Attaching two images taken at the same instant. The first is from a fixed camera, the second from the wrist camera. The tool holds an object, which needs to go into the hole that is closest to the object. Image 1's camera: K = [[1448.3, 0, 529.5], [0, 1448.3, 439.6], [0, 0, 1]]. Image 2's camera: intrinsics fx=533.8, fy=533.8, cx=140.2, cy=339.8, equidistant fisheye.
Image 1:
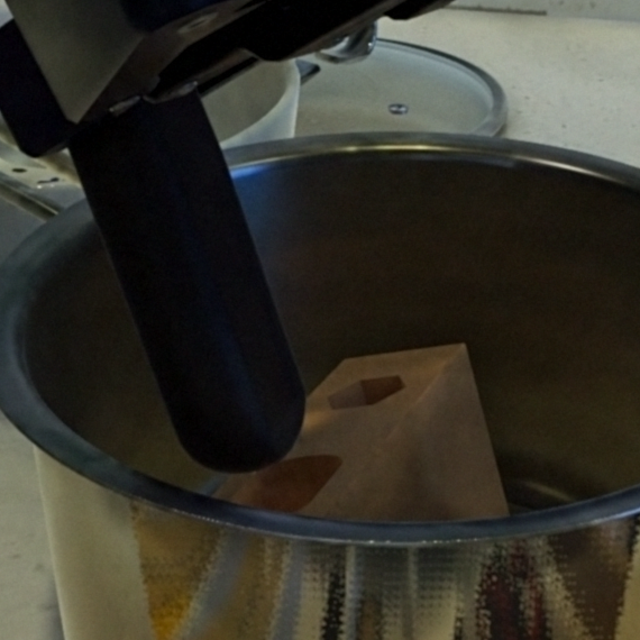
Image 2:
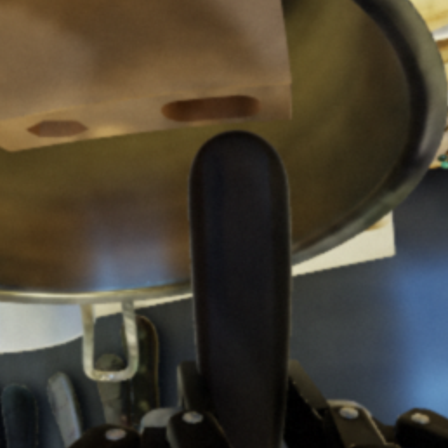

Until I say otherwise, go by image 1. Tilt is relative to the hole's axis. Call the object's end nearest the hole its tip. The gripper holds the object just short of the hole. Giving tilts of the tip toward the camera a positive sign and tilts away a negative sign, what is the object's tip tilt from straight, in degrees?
+3°
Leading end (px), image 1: (263, 466)
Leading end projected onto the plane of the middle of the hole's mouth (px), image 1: (274, 501)
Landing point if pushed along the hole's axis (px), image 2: (233, 105)
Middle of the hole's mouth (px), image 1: (281, 487)
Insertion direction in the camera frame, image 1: [0.22, 0.90, 0.37]
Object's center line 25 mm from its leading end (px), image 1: (218, 352)
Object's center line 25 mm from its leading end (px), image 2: (239, 213)
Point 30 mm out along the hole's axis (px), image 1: (238, 354)
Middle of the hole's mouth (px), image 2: (211, 109)
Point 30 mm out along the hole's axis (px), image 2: (217, 204)
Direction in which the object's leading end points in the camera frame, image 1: [0.29, 0.90, 0.34]
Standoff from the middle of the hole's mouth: 8.1 mm
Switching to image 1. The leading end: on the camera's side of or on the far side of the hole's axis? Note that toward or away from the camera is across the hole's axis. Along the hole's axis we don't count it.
Camera's side
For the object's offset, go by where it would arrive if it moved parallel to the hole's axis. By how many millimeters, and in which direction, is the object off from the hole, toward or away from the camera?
6.6 mm toward the camera
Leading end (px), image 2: (235, 131)
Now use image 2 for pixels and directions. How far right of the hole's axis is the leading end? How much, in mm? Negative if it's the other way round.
6.6
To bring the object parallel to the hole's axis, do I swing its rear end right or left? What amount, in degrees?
0°
